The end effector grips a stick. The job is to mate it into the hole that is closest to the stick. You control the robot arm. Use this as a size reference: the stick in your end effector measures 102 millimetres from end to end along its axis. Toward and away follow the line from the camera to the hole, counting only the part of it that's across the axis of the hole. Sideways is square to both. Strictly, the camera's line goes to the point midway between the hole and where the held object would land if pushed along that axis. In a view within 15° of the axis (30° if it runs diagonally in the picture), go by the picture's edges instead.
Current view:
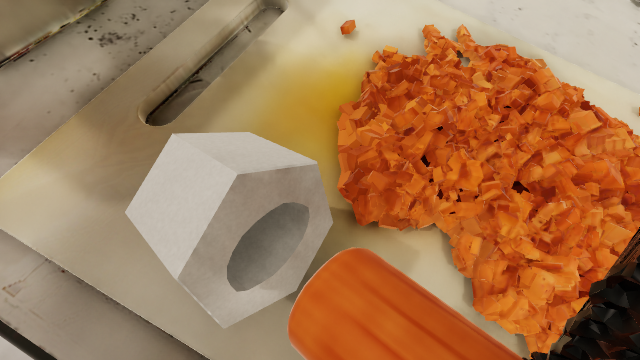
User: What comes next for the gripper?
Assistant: It's lined up and straight, so push it straight in.
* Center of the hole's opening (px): x=272, y=244
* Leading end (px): x=321, y=285
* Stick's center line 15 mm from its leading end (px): x=372, y=327
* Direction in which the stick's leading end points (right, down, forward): [-0.70, -0.36, 0.61]
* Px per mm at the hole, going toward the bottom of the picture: 3.7
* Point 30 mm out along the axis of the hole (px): x=355, y=308
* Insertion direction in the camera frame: [-0.71, -0.34, 0.62]
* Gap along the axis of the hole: 20.2 mm
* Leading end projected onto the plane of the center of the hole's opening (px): x=270, y=245
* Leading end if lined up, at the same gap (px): x=323, y=284
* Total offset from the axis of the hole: 0.8 mm
